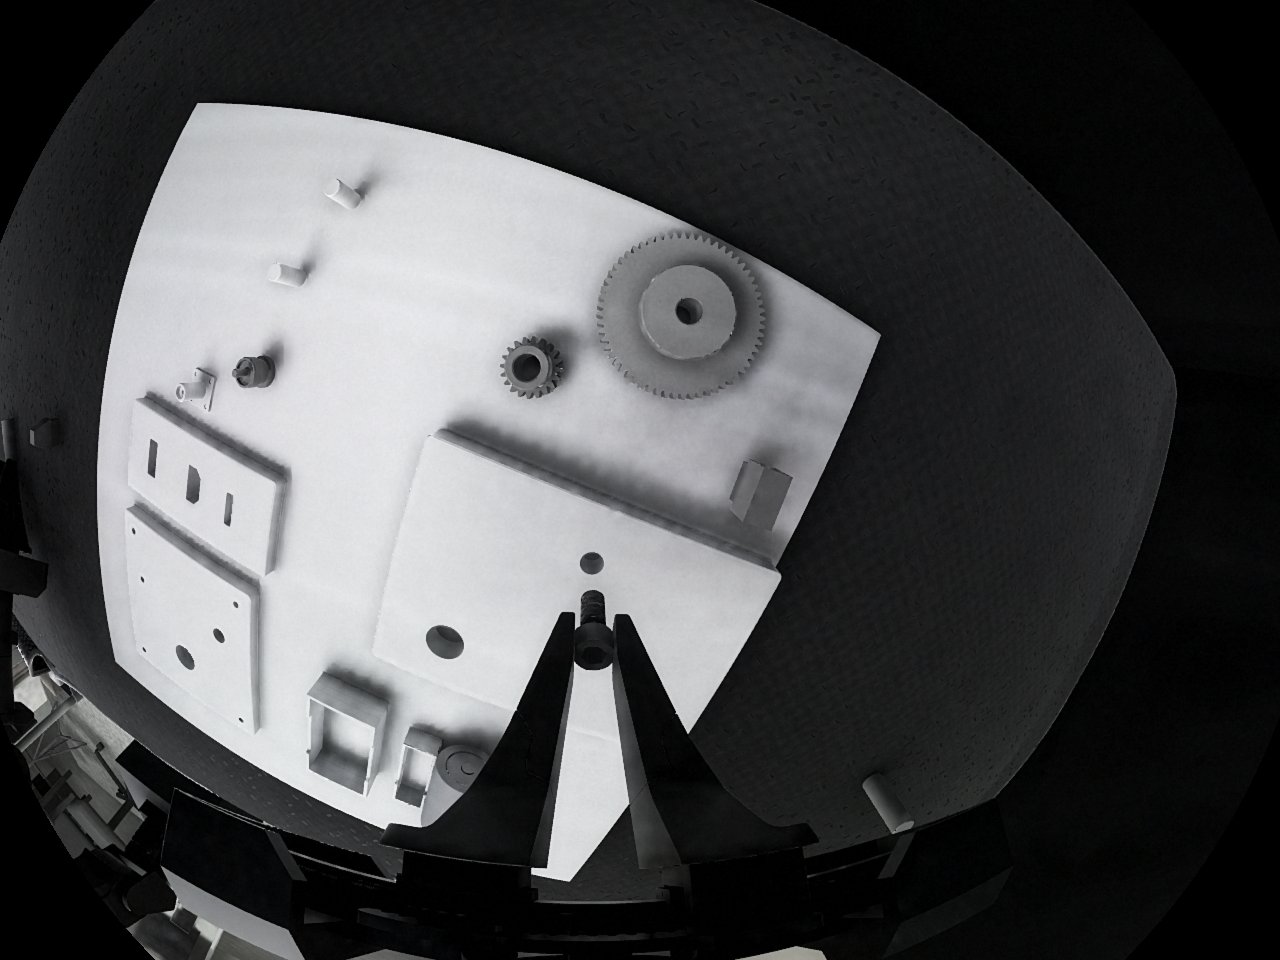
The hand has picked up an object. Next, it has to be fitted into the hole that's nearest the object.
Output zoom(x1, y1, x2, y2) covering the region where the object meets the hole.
zoom(520, 520, 680, 680)
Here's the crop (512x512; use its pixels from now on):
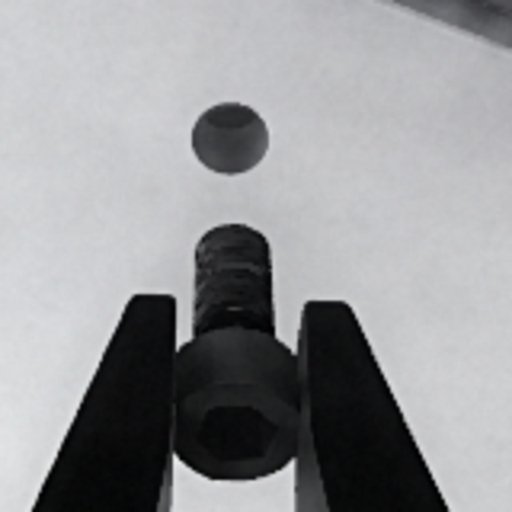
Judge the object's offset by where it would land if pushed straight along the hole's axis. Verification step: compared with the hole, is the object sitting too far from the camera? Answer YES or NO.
YES
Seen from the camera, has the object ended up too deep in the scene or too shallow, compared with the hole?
Too deep
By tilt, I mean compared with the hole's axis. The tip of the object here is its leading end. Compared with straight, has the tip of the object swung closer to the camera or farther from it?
closer
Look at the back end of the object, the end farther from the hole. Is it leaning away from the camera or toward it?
Away
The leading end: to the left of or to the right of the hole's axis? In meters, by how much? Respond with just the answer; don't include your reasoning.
0.0000 m
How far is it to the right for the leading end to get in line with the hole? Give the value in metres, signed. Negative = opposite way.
0.0000
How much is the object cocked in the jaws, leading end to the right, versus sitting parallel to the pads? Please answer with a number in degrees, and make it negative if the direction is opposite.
0.0
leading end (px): x=232, y=251
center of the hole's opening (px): x=230, y=139
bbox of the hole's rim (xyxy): [192, 104, 268, 174]
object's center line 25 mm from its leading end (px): x=235, y=410
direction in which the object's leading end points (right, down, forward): [-0.10, -0.36, 0.93]
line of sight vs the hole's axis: 22.9°
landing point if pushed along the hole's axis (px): x=230, y=157
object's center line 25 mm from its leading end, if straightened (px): x=235, y=378
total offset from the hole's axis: 0.0023 m
